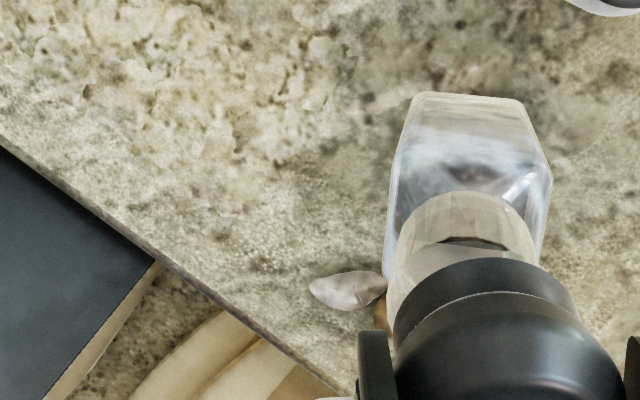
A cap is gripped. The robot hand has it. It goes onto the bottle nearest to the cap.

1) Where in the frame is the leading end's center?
(484, 334)
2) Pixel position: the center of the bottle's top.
(465, 312)
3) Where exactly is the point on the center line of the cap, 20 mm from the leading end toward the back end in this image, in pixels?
(497, 388)
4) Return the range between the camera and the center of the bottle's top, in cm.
20.1 cm
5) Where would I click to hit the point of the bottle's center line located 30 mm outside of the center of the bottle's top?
(466, 372)
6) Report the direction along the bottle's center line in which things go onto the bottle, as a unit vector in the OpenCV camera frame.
[0.18, -0.33, 0.93]
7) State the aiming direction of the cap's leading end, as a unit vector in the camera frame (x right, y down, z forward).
[0.05, -0.46, 0.89]
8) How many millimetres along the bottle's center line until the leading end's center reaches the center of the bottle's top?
11.7 mm
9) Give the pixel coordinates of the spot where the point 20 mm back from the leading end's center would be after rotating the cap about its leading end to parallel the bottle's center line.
(487, 378)
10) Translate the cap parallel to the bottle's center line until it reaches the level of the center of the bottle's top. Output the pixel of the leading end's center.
(483, 312)
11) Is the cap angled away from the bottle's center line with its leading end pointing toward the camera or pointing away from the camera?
toward
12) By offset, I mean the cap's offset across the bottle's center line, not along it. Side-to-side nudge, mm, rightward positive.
-4.9 mm
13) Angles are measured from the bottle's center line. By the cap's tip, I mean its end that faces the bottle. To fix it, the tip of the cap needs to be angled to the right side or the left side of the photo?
It needs to be angled to the right side.
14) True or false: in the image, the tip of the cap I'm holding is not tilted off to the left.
False
